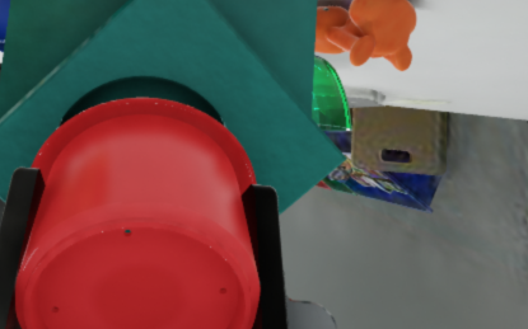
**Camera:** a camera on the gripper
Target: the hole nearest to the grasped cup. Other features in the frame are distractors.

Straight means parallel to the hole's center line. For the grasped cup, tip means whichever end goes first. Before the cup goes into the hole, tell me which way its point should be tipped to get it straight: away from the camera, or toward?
Away

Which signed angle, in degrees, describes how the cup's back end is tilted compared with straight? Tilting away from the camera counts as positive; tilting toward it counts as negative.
+9°

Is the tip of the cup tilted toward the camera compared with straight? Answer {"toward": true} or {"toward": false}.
{"toward": true}

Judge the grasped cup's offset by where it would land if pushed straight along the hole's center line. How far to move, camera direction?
8 mm away from the camera.

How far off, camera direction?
8 mm too close to the camera.
